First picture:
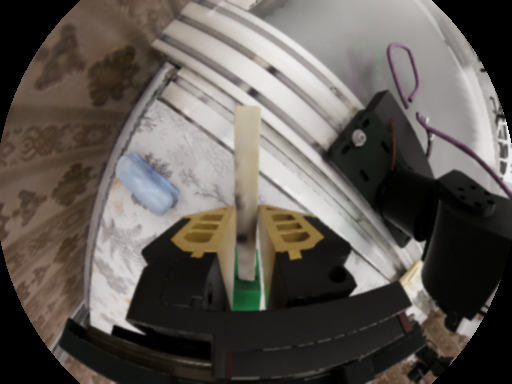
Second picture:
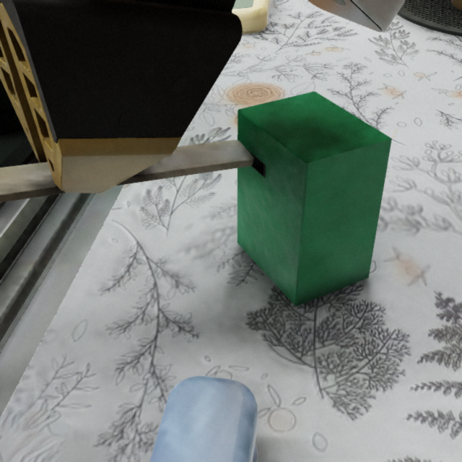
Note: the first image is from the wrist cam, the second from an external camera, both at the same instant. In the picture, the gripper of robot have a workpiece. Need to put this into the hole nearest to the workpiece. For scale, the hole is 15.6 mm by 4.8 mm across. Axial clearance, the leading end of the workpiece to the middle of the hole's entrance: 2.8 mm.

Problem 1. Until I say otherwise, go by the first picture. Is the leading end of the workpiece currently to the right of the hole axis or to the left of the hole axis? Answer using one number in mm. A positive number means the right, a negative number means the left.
0
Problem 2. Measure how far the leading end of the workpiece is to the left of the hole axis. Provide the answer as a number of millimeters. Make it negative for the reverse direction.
0
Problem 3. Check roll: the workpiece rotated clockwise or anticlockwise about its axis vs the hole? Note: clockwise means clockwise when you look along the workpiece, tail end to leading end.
Clockwise
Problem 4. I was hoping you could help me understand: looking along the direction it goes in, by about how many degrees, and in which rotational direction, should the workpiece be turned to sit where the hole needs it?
9° counterclockwise
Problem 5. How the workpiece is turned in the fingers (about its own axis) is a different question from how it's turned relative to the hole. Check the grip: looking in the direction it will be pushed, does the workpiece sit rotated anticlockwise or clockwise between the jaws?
It sits rotated clockwise between the jaws.
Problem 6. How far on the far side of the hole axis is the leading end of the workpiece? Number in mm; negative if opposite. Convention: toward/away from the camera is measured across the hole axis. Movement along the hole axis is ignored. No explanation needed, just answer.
-4
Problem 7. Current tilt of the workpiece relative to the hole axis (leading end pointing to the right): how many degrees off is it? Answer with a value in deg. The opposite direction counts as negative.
1
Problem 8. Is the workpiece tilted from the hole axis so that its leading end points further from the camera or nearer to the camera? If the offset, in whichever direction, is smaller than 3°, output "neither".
Further
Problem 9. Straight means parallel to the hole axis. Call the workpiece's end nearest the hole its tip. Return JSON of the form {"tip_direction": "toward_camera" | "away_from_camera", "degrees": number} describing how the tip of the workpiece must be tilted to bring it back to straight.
{"tip_direction": "toward_camera", "degrees": 8}
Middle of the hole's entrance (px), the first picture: [246, 277]
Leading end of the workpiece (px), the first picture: [246, 279]
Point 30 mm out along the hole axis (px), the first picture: [247, 251]
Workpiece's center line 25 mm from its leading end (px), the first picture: [246, 259]
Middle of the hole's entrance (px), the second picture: [252, 160]
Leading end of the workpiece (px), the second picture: [246, 152]
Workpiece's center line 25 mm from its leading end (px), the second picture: [186, 160]
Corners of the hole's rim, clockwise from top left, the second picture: [242, 146], [263, 164], [263, 175], [242, 157]
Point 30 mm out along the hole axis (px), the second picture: [180, 180]
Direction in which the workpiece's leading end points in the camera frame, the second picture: [0.86, -0.17, 0.48]
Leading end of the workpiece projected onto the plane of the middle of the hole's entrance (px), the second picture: [252, 150]
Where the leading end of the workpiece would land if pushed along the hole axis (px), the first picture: [246, 281]
